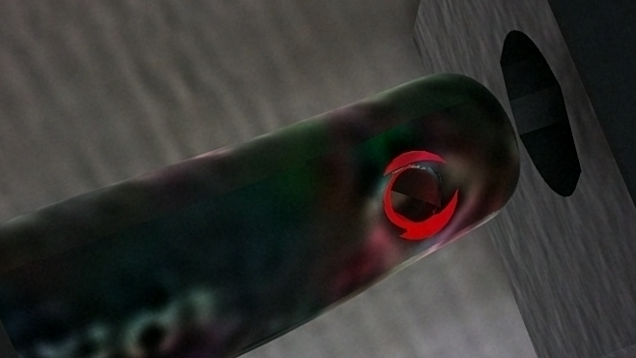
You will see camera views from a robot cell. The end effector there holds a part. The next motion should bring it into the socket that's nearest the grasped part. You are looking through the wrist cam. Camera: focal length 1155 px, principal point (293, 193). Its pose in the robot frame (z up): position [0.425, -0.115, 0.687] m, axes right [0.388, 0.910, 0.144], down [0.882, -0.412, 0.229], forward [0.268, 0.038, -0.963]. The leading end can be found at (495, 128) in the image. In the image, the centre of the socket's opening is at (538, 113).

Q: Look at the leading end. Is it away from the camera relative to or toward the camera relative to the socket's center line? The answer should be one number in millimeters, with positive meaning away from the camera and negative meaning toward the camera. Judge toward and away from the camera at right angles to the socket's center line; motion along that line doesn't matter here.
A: -0.1
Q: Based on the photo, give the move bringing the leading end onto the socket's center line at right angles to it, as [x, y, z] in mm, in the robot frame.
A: [-0.1, 0.0, -0.2]
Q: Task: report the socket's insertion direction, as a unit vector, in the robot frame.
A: [0.10, 0.99, 0.00]
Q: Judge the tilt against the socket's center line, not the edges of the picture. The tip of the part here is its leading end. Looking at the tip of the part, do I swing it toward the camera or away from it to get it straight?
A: Toward
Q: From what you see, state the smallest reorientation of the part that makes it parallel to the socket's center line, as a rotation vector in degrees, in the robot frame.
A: [10, -1, -3]
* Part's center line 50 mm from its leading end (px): (215, 257)
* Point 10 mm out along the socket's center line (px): (480, 132)
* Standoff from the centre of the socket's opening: 7.4 mm
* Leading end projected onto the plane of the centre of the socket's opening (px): (538, 113)
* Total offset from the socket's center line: 0.2 mm
